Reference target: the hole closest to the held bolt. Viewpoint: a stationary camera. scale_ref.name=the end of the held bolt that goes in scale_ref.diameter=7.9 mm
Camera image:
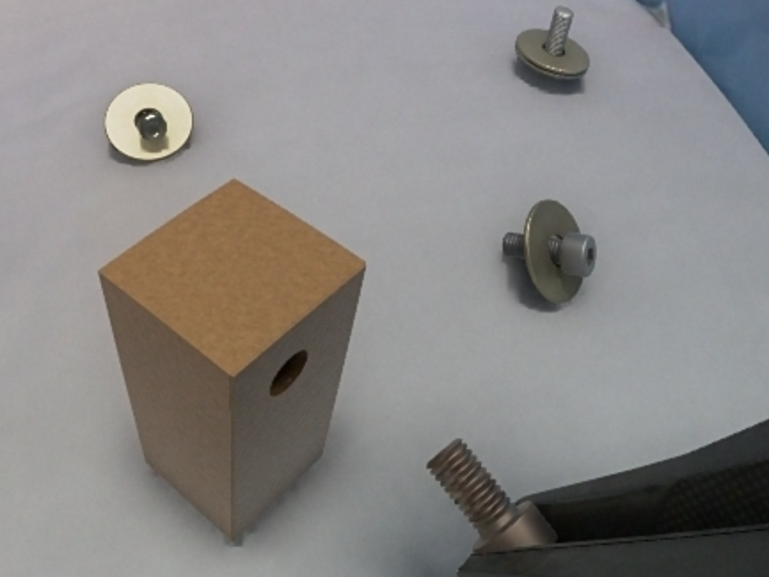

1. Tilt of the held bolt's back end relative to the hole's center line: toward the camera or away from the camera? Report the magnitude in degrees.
away, 7°
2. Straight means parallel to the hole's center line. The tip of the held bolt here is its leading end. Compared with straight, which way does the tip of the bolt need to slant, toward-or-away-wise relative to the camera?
Away from the camera
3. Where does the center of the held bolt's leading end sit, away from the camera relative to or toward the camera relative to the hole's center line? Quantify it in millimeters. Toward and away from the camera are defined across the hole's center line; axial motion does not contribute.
toward, 0.6 mm
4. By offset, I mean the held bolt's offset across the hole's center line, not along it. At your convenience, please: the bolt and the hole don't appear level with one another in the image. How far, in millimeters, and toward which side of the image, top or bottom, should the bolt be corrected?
Toward the bottom, 6.0 mm
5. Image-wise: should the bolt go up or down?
Down
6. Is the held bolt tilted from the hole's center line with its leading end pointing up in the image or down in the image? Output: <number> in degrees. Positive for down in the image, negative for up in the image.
-12
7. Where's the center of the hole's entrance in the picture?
x=288, y=373
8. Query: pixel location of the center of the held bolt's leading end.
x=442, y=450
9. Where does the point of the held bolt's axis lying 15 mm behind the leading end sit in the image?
x=497, y=519
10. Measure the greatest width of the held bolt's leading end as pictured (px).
47 px
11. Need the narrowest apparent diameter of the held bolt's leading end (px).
1 px
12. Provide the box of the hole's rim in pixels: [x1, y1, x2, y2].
[269, 349, 308, 396]
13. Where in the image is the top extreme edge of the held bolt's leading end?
x=460, y=435
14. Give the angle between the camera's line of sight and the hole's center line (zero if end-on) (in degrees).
71°
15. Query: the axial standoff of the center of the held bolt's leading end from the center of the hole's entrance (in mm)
30.0 mm
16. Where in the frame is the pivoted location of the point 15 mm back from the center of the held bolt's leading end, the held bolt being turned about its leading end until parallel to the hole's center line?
x=510, y=507
